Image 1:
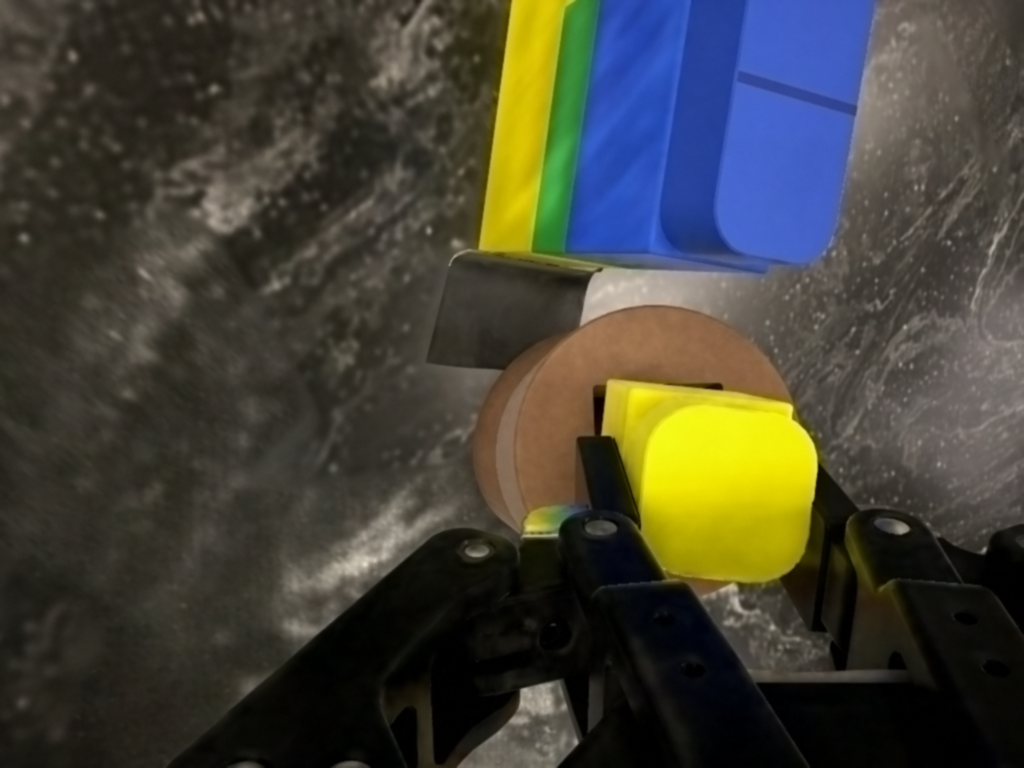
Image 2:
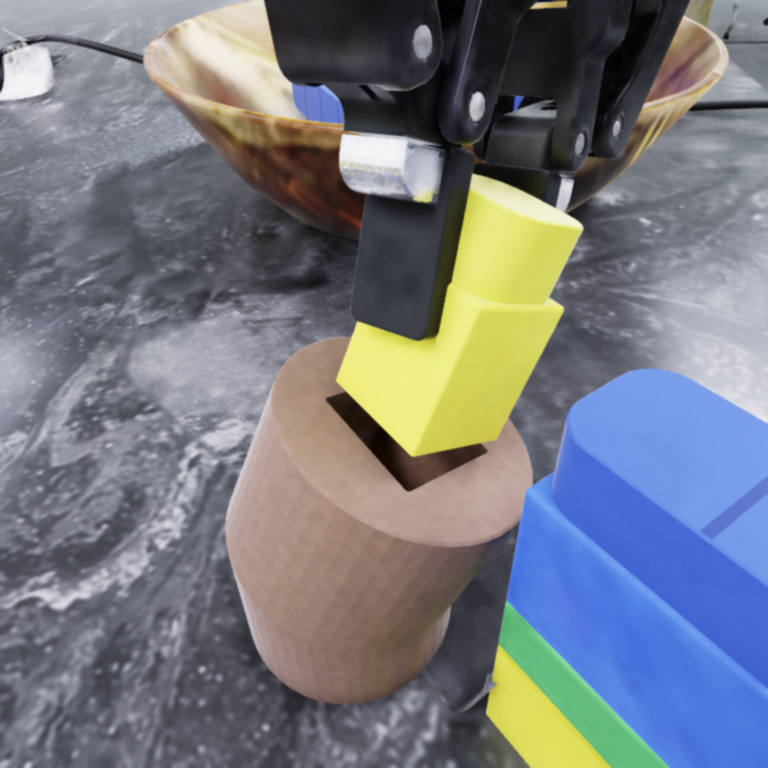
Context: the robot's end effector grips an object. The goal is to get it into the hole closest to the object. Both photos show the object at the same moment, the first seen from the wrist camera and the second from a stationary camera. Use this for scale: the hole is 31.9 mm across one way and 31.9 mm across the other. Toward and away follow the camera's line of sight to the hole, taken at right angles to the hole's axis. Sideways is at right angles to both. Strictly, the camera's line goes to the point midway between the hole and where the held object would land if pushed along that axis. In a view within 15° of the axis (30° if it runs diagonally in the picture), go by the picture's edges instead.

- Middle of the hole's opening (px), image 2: (408, 425)
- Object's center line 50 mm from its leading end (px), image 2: (500, 221)
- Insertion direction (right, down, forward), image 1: [-0.10, 0.10, 0.99]
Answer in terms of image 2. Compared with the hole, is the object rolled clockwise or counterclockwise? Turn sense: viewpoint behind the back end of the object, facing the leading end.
Clockwise
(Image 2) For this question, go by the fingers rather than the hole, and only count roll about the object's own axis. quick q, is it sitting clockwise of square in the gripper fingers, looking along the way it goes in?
yes
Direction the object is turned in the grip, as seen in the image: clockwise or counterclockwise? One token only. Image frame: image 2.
clockwise
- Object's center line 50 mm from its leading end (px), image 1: (719, 489)
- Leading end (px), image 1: (666, 451)
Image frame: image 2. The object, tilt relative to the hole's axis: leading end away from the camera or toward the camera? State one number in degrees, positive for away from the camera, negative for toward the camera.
-9
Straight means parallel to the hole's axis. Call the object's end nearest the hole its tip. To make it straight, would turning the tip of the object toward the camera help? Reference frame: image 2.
No
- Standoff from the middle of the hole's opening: 5.1 mm
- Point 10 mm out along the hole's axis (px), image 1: (673, 449)
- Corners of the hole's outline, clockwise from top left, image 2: (324, 398), (409, 371), (489, 451), (407, 492)
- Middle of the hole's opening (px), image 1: (661, 450)
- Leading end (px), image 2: (416, 410)
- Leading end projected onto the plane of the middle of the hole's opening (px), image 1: (660, 452)
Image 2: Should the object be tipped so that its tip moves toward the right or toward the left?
Its tip should move toward the left.
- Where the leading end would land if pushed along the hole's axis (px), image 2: (408, 424)
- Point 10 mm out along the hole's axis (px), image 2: (424, 397)
